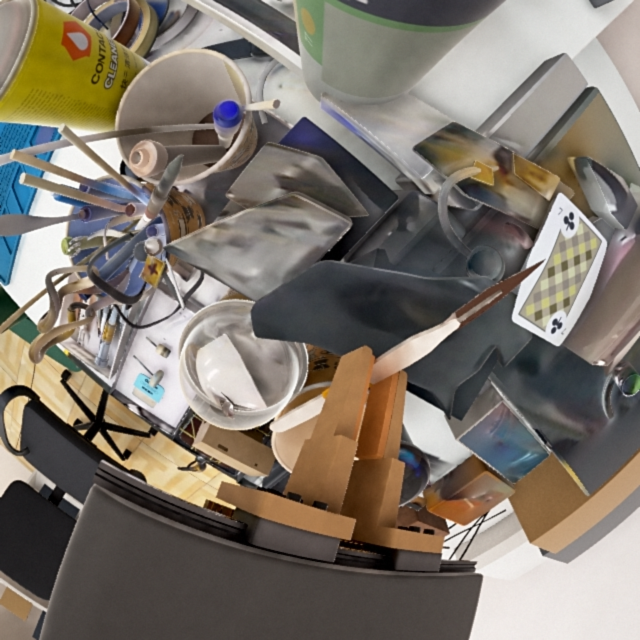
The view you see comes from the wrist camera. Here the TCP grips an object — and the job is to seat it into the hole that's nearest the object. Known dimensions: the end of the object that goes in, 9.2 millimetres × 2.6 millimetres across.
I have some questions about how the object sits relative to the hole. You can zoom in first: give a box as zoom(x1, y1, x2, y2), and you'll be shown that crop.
zoom(190, 350, 320, 480)
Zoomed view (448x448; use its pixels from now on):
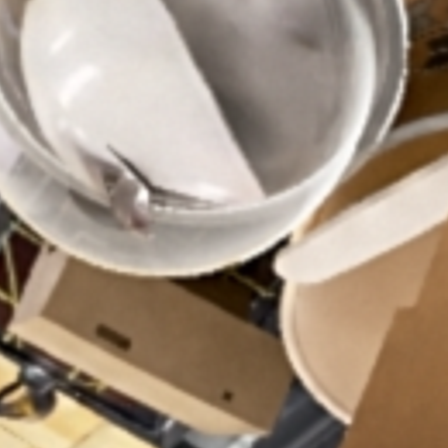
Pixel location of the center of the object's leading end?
[286, 273]
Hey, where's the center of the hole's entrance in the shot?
[113, 337]
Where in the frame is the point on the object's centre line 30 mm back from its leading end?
[389, 216]
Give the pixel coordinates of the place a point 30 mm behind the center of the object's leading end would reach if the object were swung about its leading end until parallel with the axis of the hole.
[370, 243]
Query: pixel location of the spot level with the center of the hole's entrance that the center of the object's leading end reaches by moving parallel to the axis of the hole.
[108, 331]
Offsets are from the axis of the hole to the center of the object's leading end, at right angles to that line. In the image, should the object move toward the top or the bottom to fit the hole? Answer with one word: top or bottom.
bottom
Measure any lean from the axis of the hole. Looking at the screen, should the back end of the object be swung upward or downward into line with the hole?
downward
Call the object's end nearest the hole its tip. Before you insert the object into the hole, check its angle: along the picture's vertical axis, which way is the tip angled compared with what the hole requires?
Down
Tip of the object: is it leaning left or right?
Left.
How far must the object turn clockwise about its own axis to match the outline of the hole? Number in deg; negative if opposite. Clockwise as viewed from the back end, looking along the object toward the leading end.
3
